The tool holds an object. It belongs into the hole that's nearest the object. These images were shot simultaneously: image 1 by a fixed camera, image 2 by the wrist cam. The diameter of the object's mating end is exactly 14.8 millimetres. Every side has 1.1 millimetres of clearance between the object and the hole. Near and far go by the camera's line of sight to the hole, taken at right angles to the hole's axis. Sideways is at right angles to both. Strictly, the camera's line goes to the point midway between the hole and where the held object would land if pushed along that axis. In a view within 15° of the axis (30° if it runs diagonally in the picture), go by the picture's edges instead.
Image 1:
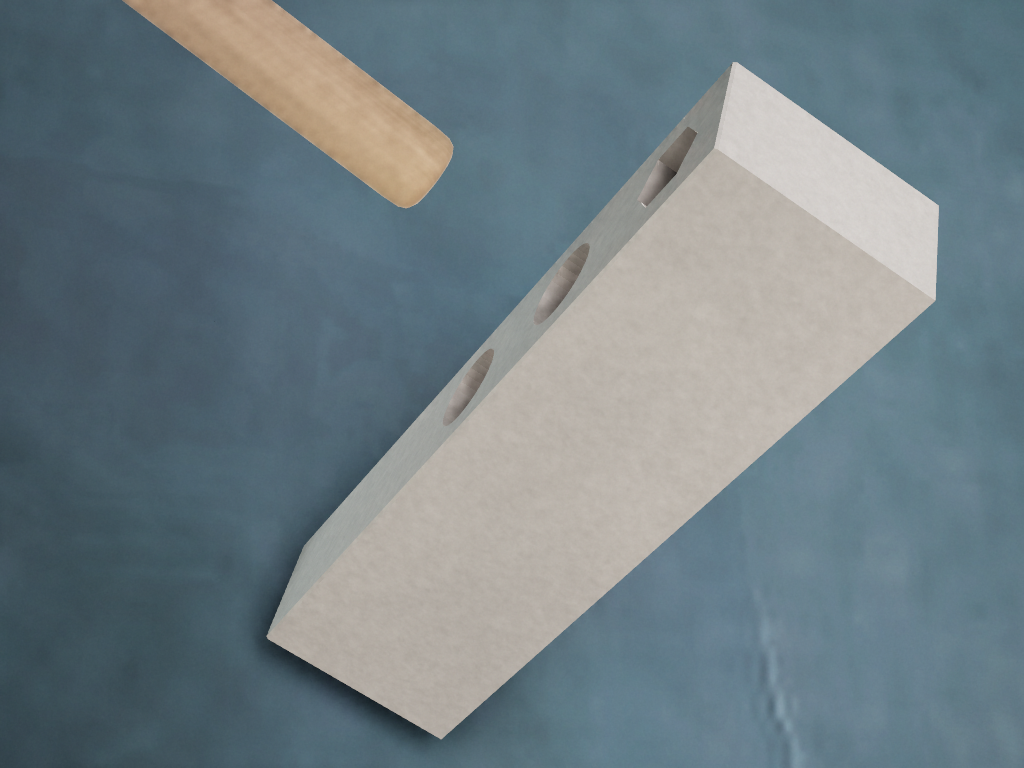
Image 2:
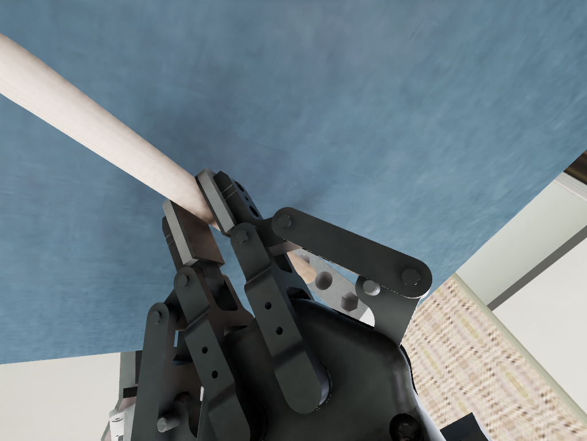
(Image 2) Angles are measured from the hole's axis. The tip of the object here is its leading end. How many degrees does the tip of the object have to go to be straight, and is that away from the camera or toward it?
3.9°, toward the camera
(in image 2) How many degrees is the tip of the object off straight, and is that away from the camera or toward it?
3.9°, away from the camera
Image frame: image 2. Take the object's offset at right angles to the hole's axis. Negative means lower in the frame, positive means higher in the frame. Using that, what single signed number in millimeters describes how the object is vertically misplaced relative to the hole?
-3.2 mm
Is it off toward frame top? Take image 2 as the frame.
No
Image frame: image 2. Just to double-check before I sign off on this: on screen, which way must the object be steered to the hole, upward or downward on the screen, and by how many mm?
Upward, 3.2 mm
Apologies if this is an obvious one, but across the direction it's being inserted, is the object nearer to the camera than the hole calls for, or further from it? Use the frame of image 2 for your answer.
nearer
